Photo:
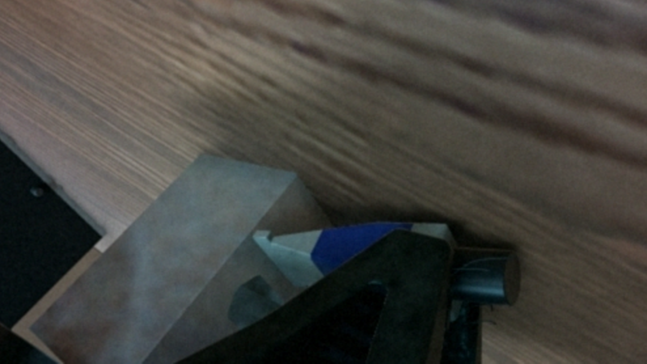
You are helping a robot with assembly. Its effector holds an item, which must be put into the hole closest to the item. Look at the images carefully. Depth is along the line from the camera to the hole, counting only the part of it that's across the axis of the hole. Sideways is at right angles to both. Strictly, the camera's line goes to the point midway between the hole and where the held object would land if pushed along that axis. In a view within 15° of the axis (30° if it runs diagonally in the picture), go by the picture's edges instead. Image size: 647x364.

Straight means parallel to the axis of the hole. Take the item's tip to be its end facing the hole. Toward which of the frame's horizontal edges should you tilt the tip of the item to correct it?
Toward the top edge
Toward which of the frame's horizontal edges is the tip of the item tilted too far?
Toward the bottom edge
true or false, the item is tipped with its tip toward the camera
true
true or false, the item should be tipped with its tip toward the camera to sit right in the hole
false
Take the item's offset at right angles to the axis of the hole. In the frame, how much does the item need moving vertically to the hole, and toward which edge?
14 mm, toward the bottom edge
